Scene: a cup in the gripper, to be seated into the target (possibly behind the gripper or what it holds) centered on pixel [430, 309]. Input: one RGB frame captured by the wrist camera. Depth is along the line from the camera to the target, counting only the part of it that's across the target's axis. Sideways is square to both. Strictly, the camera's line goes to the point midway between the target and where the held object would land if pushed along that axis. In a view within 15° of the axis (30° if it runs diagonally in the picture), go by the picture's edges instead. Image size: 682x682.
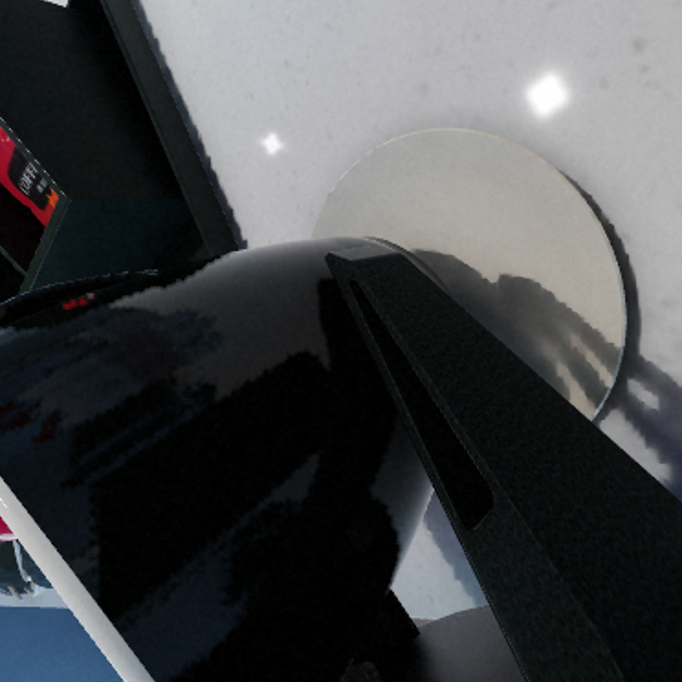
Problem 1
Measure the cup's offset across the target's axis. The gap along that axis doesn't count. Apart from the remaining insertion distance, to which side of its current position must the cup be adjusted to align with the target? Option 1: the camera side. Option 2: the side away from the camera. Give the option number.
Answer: 1

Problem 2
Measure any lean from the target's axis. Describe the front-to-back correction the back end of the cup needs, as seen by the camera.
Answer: Leaning toward the camera

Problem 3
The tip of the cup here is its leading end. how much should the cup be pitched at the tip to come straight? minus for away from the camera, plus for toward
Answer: -8°

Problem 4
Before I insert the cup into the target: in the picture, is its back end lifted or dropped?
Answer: Dropped

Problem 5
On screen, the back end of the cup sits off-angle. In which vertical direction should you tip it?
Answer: Up

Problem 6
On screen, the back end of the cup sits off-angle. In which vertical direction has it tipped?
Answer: Down
